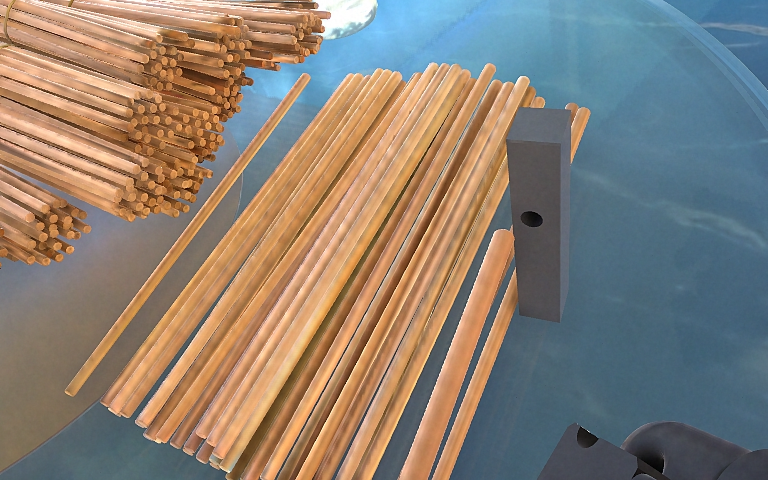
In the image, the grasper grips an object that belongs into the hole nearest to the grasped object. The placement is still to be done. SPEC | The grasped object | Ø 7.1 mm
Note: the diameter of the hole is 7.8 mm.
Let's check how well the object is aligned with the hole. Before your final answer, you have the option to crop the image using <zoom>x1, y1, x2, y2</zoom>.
<zoom>420, 150, 590, 320</zoom>
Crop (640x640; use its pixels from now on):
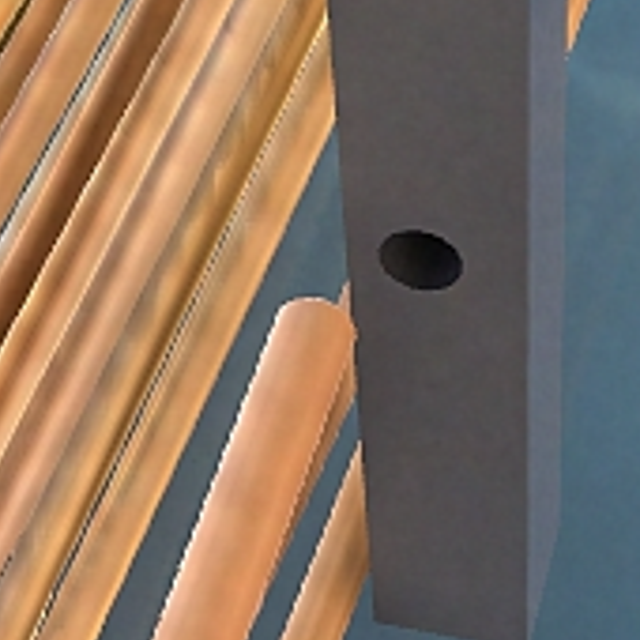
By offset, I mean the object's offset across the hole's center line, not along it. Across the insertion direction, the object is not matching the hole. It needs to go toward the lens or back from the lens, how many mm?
Back from the lens, 2.5 mm.
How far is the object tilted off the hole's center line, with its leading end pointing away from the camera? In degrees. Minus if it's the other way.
0
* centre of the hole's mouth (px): (420,260)
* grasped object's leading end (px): (317,322)
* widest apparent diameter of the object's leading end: 81 px
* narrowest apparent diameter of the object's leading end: 52 px
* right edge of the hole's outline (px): (461,274)
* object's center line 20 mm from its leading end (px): (255,490)
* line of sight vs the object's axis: 49 degrees
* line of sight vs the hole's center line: 47 degrees
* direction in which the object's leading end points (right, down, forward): [0.38, -0.71, 0.59]
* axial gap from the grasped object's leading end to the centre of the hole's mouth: 13.4 mm
